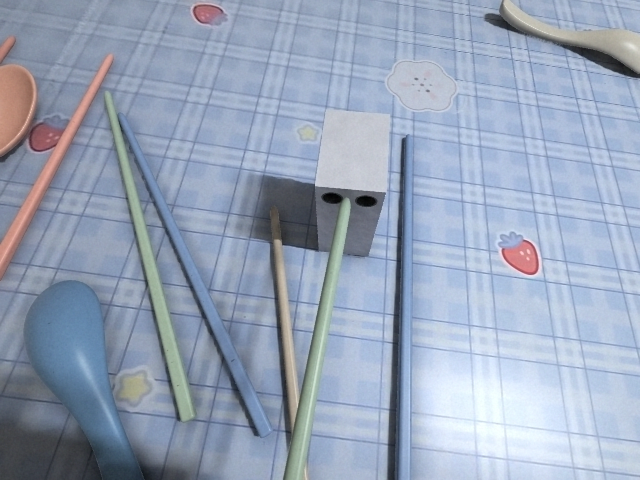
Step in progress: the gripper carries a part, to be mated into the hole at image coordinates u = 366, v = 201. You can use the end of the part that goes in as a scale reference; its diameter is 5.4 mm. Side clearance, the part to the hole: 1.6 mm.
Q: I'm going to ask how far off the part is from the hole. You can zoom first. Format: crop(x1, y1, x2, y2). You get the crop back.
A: crop(290, 170, 400, 280)
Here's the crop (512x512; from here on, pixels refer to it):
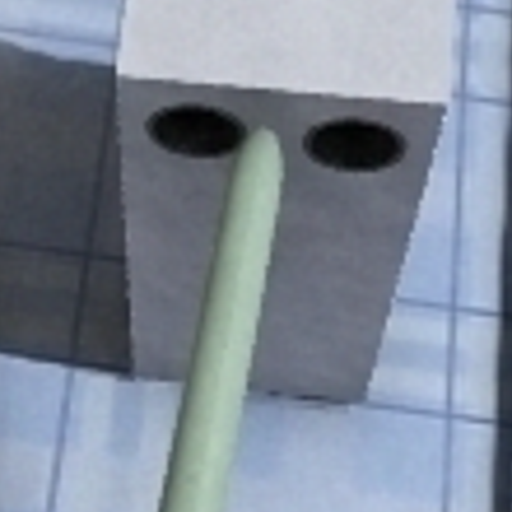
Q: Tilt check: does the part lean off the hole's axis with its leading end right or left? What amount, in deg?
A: 4° right
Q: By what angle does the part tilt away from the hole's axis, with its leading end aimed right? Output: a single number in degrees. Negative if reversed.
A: 4
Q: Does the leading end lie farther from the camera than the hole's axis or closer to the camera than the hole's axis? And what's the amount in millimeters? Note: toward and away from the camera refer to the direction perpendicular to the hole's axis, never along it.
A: 4.4 mm closer
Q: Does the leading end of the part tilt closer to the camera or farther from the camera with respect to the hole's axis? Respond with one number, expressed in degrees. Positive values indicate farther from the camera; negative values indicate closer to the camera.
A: 1
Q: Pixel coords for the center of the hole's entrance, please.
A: (354, 146)
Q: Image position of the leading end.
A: (264, 128)
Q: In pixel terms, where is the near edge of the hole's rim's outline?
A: (357, 122)
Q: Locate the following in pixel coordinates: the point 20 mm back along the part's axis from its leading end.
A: (228, 314)
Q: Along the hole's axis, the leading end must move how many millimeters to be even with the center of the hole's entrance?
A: 1.5 mm
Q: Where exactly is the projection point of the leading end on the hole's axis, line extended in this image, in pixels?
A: (353, 159)
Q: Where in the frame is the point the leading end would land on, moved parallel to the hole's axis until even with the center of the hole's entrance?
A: (265, 115)
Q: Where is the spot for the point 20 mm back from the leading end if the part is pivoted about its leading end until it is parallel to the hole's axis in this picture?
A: (245, 317)
